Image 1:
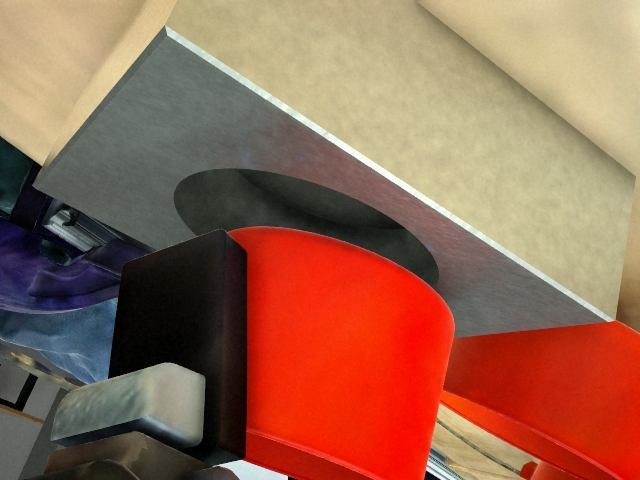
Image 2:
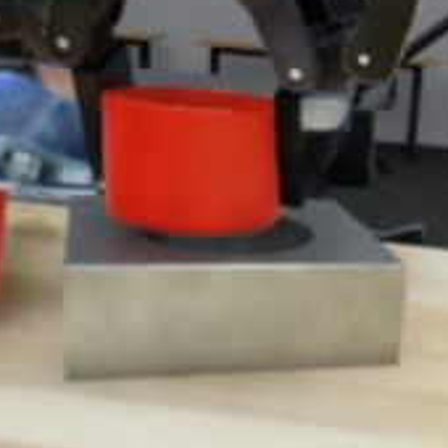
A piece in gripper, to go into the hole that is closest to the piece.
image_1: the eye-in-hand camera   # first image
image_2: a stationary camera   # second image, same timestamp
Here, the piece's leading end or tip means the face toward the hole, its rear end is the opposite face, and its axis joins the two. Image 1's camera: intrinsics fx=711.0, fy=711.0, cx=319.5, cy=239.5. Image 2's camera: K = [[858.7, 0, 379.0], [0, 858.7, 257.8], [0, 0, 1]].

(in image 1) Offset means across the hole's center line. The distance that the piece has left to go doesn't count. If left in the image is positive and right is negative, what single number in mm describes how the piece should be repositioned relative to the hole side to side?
+7.7 mm

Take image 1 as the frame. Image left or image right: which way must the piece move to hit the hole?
Image left

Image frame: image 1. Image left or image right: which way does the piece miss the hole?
Image right

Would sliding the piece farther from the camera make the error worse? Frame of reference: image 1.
Yes

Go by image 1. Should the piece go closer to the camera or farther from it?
Closer

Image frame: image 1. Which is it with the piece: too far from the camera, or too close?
Too far from the camera, 6.2 mm.
